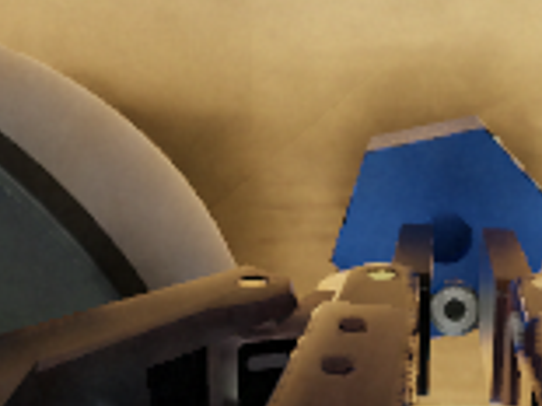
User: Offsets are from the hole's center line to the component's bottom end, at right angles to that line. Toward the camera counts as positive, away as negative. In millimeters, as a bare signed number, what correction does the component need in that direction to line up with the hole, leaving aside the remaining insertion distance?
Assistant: 9.7

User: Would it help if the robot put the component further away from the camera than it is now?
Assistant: No

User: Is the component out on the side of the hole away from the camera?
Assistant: Yes

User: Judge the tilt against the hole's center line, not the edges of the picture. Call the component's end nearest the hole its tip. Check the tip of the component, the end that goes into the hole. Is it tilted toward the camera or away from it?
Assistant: Away from it
